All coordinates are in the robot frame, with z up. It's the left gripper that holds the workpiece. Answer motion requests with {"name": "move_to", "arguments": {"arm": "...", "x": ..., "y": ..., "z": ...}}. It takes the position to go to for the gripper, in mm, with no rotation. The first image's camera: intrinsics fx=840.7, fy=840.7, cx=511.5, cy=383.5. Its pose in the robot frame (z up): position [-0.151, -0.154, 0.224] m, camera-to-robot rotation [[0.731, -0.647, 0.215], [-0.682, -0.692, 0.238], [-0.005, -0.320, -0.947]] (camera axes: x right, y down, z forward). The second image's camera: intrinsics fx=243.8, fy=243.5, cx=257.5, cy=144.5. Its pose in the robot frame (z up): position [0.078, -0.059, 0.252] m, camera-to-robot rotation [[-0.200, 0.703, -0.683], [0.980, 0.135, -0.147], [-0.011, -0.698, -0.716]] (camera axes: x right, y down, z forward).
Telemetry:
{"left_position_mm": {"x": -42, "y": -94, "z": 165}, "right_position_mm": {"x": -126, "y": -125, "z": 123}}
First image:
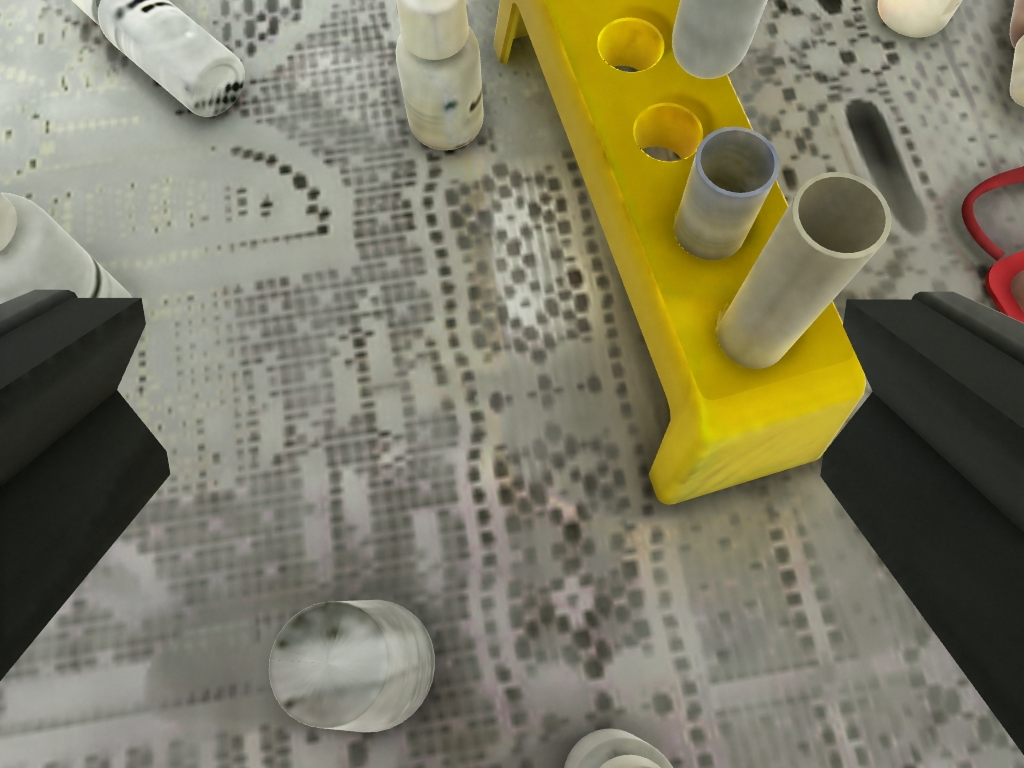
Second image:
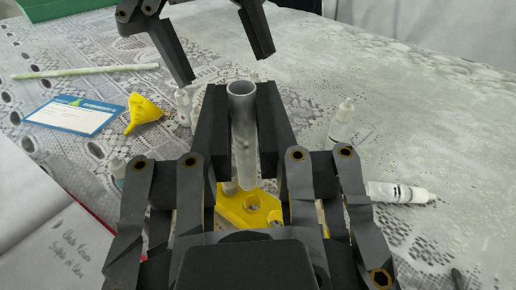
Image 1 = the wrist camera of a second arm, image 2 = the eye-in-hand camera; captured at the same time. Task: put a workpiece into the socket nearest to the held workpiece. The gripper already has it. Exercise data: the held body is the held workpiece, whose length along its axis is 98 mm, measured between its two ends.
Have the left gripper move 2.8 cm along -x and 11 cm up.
{"name": "move_to", "arguments": {"arm": "left", "x": -70, "y": -94, "z": 275}}
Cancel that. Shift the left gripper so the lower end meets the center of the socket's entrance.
{"name": "move_to", "arguments": {"arm": "left", "x": -43, "y": -91, "z": 137}}
